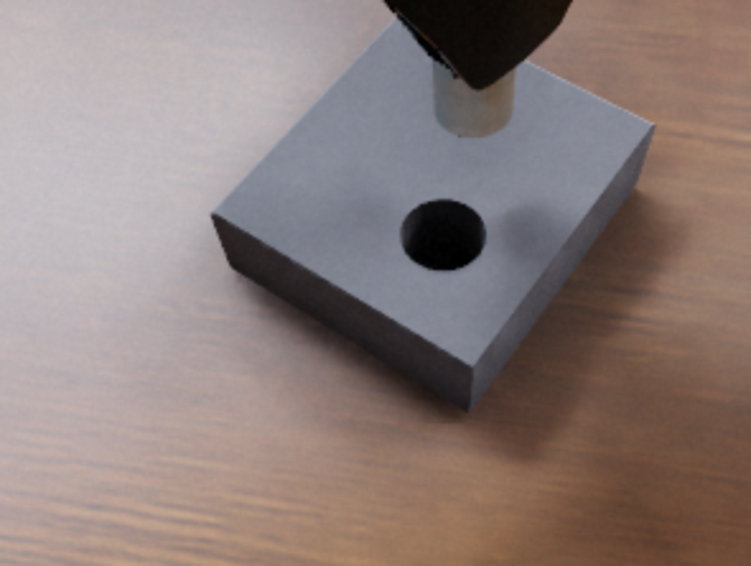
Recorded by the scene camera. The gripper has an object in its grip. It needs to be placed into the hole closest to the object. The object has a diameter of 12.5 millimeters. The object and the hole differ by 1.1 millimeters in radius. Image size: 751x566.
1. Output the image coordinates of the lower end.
(473, 111)
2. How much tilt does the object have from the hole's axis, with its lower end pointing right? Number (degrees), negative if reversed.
2
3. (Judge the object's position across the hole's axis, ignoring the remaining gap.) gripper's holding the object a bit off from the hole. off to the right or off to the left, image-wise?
to the right
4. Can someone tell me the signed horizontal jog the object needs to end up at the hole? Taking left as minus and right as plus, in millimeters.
-4.2 mm
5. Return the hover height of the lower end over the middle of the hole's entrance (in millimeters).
16.4 mm
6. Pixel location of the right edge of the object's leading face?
(512, 112)
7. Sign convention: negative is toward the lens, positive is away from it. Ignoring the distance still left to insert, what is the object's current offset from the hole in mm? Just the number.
11.3
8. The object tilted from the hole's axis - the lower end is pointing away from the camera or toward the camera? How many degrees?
toward, 4°
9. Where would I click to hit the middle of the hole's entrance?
(443, 234)
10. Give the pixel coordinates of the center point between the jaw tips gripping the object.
(480, 24)
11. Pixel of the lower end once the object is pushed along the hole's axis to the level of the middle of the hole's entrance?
(469, 181)
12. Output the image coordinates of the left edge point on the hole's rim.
(399, 233)
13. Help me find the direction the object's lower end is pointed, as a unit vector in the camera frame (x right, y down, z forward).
[0.03, 0.44, 0.90]
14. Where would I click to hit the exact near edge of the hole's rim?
(441, 271)
